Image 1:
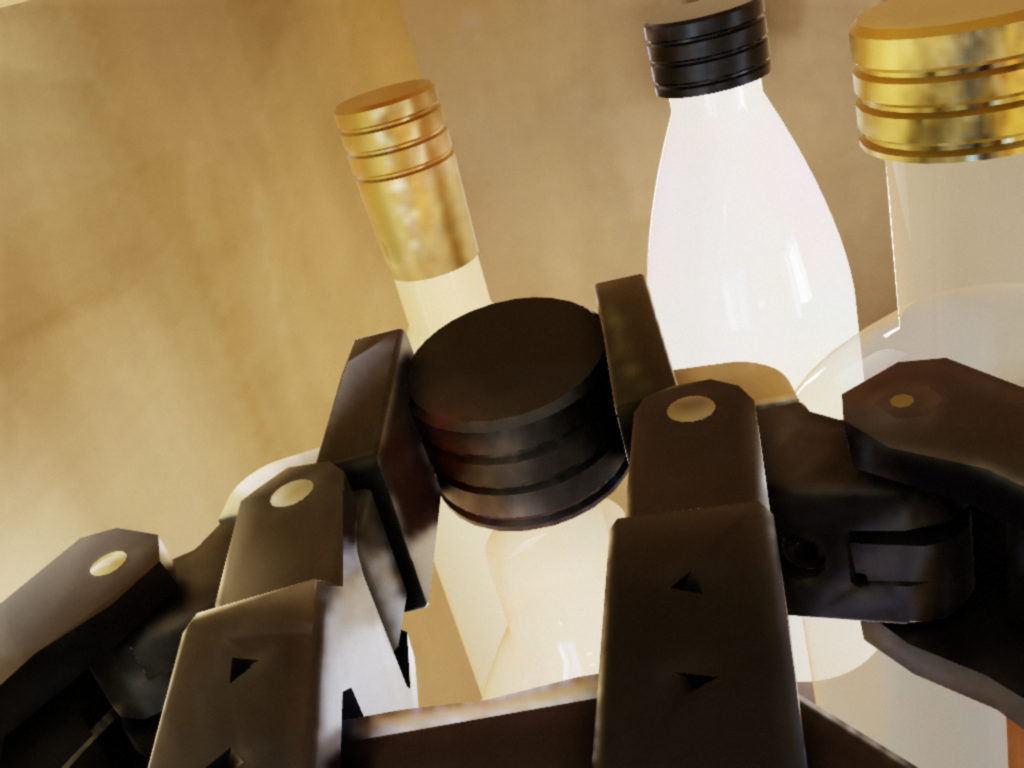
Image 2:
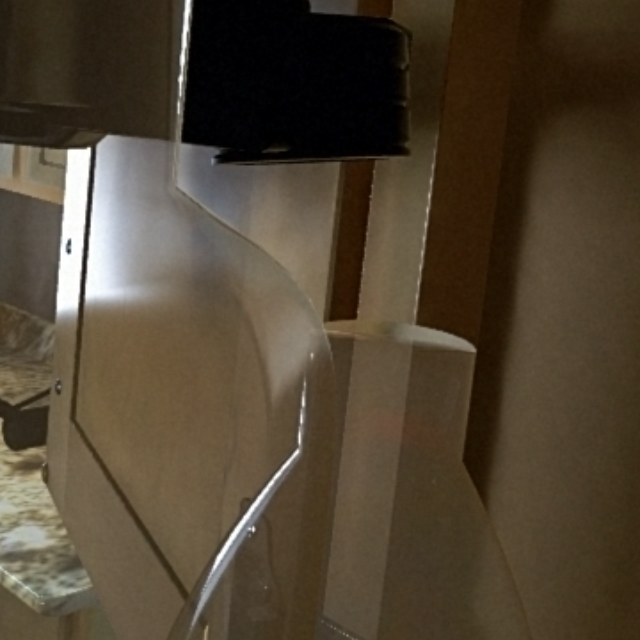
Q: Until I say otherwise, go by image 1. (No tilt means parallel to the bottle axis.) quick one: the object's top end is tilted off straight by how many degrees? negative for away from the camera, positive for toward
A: +10°

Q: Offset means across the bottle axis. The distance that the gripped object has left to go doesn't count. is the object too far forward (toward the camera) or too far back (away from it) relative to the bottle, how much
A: too far forward, 15.4 mm

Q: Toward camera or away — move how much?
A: 15.4 mm away from the camera.
